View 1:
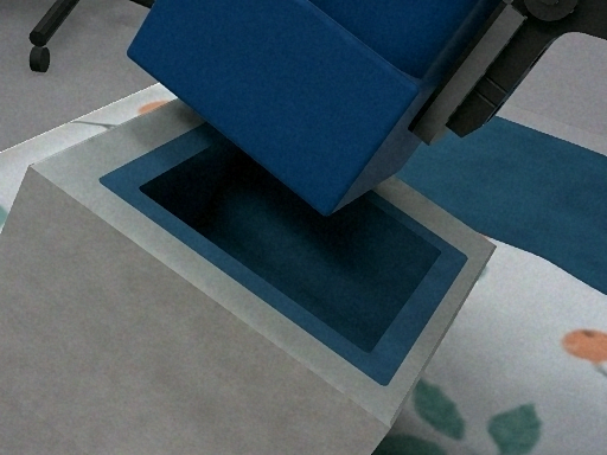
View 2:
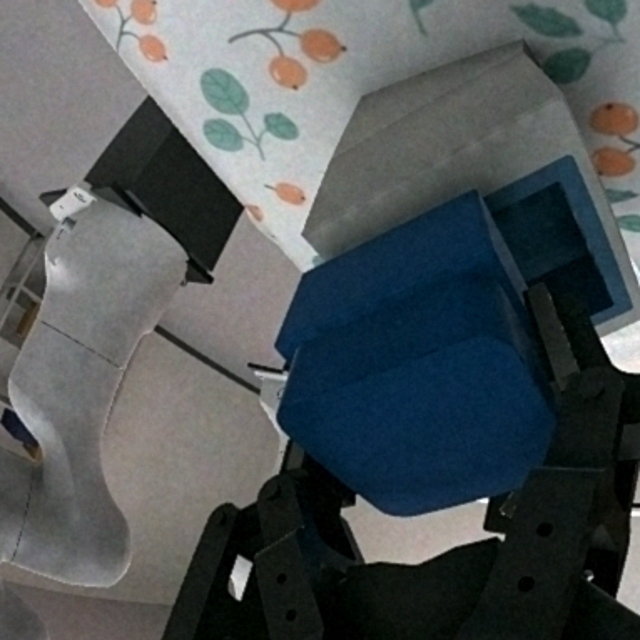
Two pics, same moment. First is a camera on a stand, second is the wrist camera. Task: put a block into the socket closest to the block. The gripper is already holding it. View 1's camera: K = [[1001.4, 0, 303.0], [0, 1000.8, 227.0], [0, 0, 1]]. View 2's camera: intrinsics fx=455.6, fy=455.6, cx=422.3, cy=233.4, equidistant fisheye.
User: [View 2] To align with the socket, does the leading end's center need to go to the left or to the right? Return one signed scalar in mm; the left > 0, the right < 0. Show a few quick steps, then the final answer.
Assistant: Leading end at [431, 305], socket at [511, 287]
Gap along the axis ≈ 10.8 mm
Pushed straight in, it lands at [430, 284]
Its miss has a component of 79.5 px to the left
Scale that way ≈ 2.8 px/mm
Offset = 79.5 / 2.8 = 28.4 mm
Answer: -28.4
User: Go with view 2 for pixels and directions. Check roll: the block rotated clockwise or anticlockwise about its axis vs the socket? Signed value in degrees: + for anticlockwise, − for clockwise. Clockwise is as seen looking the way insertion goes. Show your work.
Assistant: Across its leading end, its midline runs from [353, 338] to [517, 266]
Matched to the socket, that would run from [355, 340] to [515, 263]
So it's rolled about 3° clockwise
Answer: -3
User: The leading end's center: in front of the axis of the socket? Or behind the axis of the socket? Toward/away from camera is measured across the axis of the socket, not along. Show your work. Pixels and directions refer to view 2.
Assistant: View 2: leading end at [431, 305], socket at [511, 287]
View 1: leading end at [273, 119], socket at [304, 223]
Let g be the gap along the axis, d the offset away from view 2's camera, and s the offset to the right in view 2
s ≈ -28.4 mm
In view 2 it looks -0.4 mm out along the axis: 0.68 g + 0.73 d + 0.09 s = -0.4
In view 1 it looks 19.1 mm out along the axis: 0.88 g - 0.41 d - 0.24 s = 19.1
Solving: g = 10.7 mm, d = -7.0 mm
Answer: in front
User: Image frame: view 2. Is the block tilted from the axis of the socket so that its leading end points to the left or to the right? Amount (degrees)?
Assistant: 1 degree left
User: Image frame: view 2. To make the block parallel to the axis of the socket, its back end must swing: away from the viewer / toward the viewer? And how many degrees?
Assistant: 7 degrees away
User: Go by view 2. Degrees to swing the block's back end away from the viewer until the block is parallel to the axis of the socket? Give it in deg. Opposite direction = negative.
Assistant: +7
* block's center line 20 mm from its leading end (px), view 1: [314, 57]
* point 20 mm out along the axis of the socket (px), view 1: [341, 160]
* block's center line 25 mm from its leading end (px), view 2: [432, 355]
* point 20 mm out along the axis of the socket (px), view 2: [520, 327]
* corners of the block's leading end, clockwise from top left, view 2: [301, 272], [475, 185], [549, 331], [397, 391]
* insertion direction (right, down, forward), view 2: [0.00, -0.57, 0.82]
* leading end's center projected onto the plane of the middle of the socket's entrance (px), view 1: [255, 151]
